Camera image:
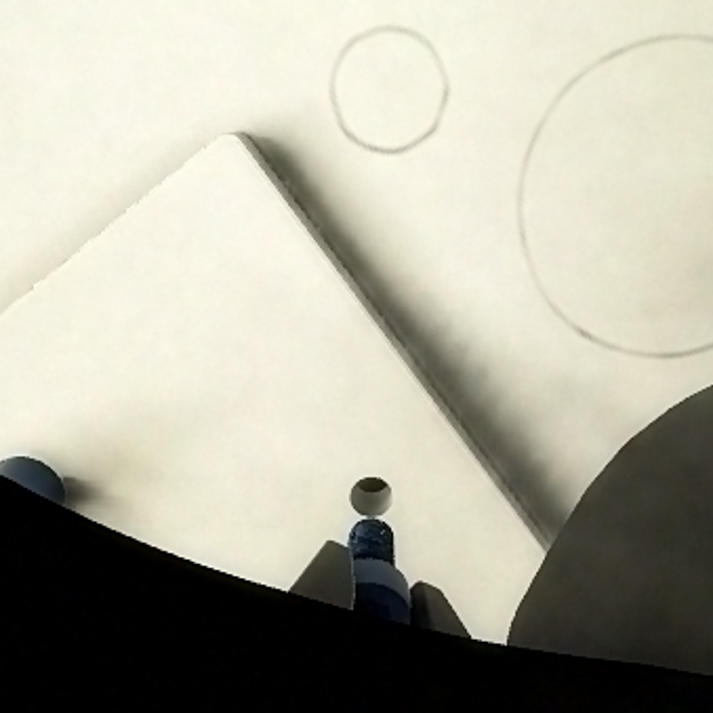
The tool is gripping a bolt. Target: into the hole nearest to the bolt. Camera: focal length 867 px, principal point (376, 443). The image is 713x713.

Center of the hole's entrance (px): (371, 497)
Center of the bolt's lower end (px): (371, 537)
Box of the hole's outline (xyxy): [350, 477, 392, 517]
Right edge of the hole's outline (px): (393, 497)
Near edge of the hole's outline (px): (371, 477)
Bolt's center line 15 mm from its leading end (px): (370, 577)
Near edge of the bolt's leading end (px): (371, 516)
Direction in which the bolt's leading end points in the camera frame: [0.01, -0.34, 0.94]
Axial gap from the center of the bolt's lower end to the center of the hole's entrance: 27.3 mm
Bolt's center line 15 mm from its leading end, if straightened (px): (370, 575)
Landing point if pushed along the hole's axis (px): (371, 482)

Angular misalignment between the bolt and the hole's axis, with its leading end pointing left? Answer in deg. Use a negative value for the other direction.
0

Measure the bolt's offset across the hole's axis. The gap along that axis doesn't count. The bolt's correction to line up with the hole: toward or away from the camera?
Away

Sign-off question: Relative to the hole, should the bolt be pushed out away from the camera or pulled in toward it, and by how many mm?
Out away from the camera, 3.4 mm
